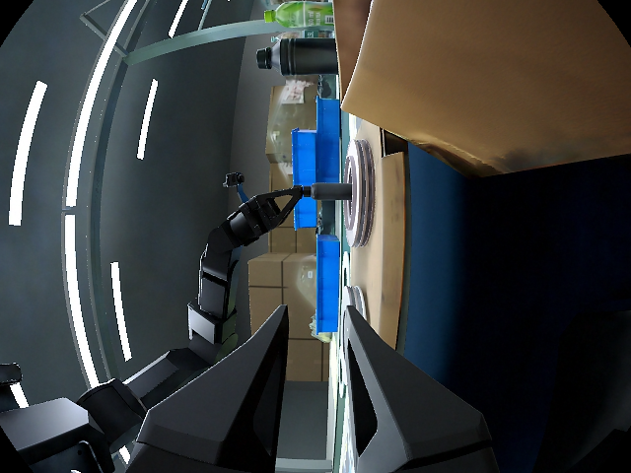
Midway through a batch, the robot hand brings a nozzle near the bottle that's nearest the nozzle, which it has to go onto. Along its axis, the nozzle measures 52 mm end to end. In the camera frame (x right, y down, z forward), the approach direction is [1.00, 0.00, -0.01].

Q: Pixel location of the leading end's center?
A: (301, 192)

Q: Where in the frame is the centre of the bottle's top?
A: (303, 191)

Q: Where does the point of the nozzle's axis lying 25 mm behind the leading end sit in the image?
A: (288, 191)

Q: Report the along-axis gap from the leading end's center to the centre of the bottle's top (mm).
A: 3.4 mm

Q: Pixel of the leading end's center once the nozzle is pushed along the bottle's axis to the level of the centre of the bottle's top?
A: (303, 192)
